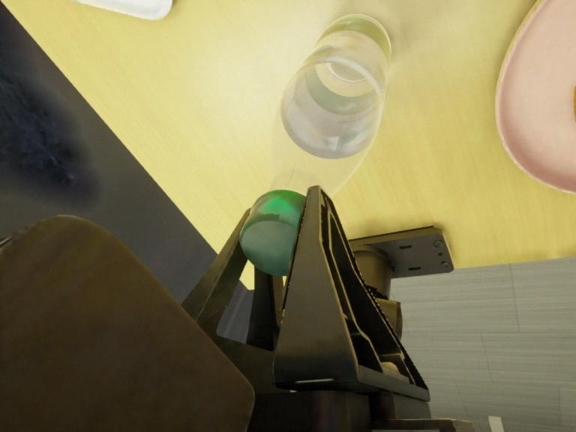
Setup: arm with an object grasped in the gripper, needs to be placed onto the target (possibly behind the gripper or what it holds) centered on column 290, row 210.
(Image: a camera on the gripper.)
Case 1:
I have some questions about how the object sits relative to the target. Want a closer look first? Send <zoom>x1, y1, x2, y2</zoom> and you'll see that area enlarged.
<zoom>210, 160, 320, 270</zoom>
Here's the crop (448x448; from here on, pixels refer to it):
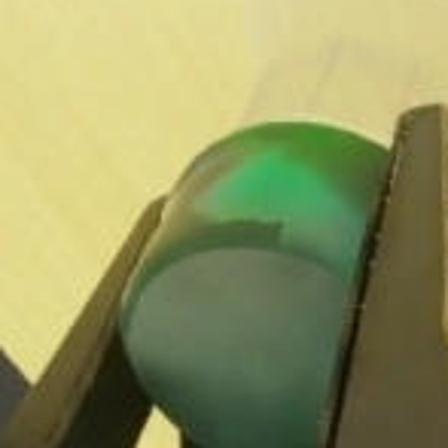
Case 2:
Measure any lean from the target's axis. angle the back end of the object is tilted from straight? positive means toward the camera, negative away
+9°
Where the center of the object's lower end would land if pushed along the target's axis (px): (324, 222)
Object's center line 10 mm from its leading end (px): (288, 312)
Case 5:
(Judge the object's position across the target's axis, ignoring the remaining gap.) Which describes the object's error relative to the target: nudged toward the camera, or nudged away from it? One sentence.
It's nudged away from the camera.
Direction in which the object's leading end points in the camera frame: [0.22, -0.55, 0.80]
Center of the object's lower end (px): (311, 254)
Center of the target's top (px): (328, 206)
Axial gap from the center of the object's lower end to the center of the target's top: 5.2 mm
